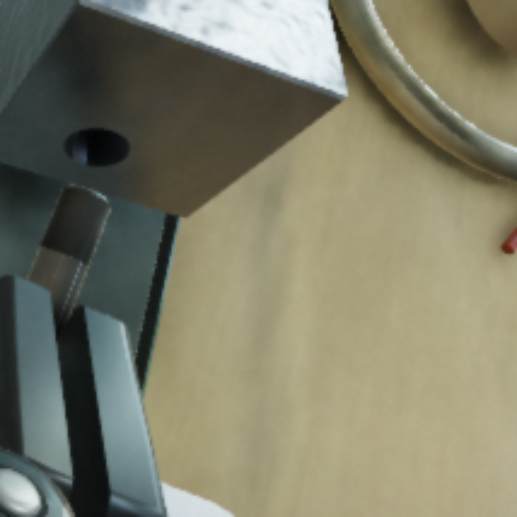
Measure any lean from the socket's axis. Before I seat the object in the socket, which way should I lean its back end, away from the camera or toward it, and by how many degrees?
Toward the camera, by 18 degrees.
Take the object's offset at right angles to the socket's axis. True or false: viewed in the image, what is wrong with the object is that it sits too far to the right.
False
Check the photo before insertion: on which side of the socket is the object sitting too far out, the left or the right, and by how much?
The left, 1.0 mm
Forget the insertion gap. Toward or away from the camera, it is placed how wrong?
Too much toward the camera
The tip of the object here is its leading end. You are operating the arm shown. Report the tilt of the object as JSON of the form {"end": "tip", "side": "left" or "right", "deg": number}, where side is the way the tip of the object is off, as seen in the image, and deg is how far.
{"end": "tip", "side": "right", "deg": 18}
